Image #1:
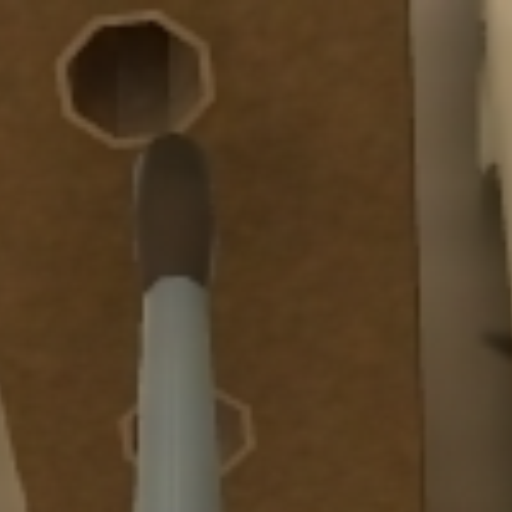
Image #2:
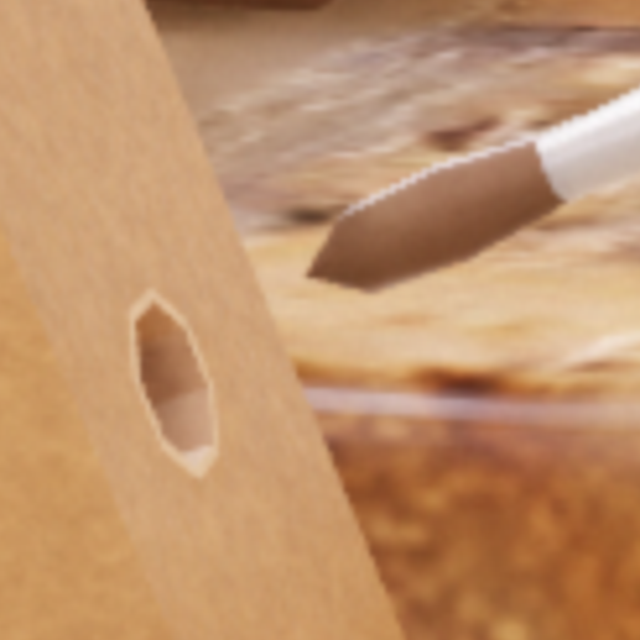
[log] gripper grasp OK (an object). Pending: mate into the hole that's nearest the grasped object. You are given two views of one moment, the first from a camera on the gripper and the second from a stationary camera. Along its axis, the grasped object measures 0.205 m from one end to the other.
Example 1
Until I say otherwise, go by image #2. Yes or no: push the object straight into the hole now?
No. Tilt the object's rear end 4° toward the bottom of the picture, pivoting on its leading end. Shift the object 3.8 mm toward the bottom of the picture and 2.4 mm nearer to the camera. Then guide it straight in.
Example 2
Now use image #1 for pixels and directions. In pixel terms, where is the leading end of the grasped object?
(172, 132)
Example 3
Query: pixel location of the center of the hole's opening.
(135, 81)
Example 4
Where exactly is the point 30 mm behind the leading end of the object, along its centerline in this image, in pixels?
(178, 423)
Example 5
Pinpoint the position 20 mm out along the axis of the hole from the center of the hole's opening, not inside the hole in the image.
(134, 276)
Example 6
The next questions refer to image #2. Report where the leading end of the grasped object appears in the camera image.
(303, 276)
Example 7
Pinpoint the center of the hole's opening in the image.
(174, 383)
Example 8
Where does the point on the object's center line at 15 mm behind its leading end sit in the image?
(510, 187)
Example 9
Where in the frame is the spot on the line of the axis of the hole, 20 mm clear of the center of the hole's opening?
(458, 289)
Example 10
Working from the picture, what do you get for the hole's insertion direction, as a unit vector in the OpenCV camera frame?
[-0.90, 0.32, 0.30]
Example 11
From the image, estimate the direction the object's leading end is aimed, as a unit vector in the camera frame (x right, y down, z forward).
[-0.87, 0.39, 0.29]
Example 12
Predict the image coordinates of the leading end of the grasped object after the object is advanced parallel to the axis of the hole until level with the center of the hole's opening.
(169, 321)
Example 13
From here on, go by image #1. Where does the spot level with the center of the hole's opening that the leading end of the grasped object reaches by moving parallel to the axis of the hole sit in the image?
(172, 39)
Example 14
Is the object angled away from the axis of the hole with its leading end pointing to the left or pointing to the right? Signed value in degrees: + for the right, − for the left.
0
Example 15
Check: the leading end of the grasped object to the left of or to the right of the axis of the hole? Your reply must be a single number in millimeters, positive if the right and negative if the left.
+2.8
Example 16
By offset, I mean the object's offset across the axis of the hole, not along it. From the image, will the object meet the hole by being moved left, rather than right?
Yes
